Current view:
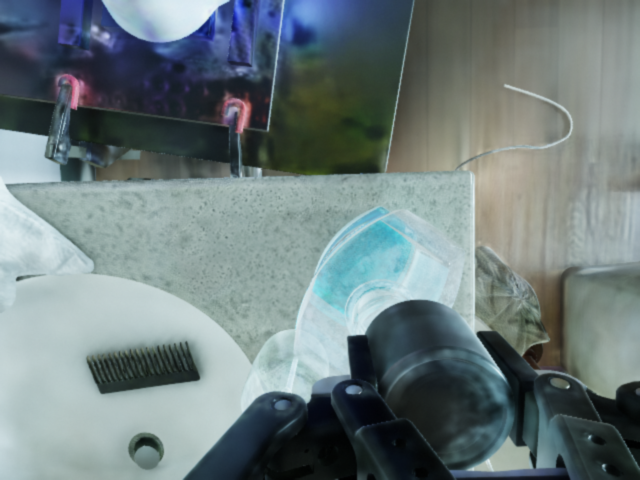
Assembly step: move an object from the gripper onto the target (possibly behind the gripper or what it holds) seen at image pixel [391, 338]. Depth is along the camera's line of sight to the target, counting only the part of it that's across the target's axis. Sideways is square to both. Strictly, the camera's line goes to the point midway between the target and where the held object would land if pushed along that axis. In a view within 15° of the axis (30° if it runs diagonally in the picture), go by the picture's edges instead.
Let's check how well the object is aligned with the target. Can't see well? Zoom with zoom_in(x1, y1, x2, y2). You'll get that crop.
zoom_in(280, 220, 510, 450)
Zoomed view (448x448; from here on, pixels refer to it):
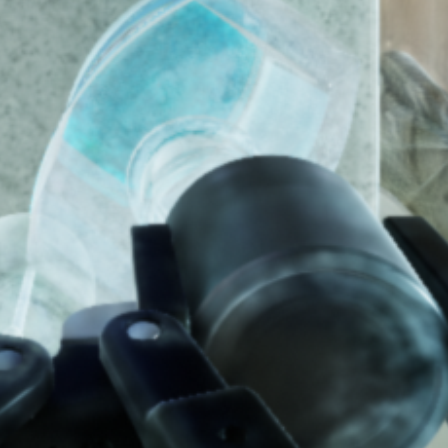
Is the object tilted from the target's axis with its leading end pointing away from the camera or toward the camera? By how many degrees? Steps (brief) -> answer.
If it were straight, the object would be seen about 22° from end-on
It's seen about 27° from end-on
Its rear end leans 27 - 22 = 5° away from the camera, so its leading end points toward the camera
Answer: Toward, 5°
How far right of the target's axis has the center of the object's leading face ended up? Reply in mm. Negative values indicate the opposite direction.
7.7
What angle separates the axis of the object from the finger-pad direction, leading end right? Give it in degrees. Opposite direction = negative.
1
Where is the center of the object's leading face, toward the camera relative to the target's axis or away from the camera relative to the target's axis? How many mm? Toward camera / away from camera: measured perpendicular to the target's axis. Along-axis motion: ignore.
Toward, 6.1 mm
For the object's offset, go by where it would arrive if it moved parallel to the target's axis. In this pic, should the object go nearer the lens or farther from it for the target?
Farther
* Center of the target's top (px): x=217, y=231
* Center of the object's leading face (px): x=268, y=255
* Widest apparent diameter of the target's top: 143 px
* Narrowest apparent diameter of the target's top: 136 px
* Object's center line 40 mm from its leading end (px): x=319, y=371
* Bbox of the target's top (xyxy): [147, 162, 288, 299]
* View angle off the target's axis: 19°
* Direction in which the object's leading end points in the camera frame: [0.03, -0.19, 0.98]
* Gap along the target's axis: 42.6 mm
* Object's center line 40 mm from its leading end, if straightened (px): x=317, y=346
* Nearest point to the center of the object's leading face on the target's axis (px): x=245, y=299
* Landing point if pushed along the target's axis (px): x=236, y=196
